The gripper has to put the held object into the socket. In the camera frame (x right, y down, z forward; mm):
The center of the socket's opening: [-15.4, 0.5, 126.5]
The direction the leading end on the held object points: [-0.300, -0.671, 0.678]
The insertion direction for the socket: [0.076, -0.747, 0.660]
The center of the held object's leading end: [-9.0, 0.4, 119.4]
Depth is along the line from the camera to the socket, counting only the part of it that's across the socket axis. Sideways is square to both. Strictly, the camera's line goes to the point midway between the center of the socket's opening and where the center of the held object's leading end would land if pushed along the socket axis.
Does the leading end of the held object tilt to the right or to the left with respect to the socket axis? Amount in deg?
left, 21°

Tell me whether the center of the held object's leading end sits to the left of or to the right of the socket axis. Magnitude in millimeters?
right, 5.5 mm

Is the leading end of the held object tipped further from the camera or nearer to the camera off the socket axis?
further

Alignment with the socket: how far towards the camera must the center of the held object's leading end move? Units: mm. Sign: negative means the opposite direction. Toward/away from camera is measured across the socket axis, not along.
-6.5
